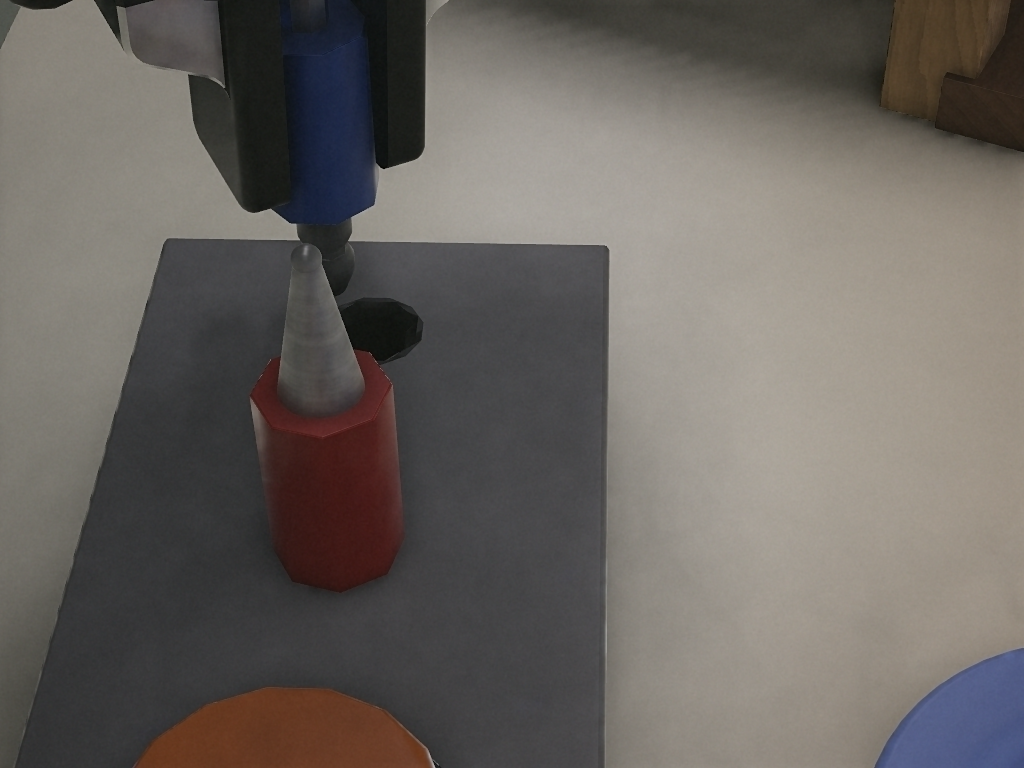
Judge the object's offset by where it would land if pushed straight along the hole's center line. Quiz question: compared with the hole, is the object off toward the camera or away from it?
Away from it
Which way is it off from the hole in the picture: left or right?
Left
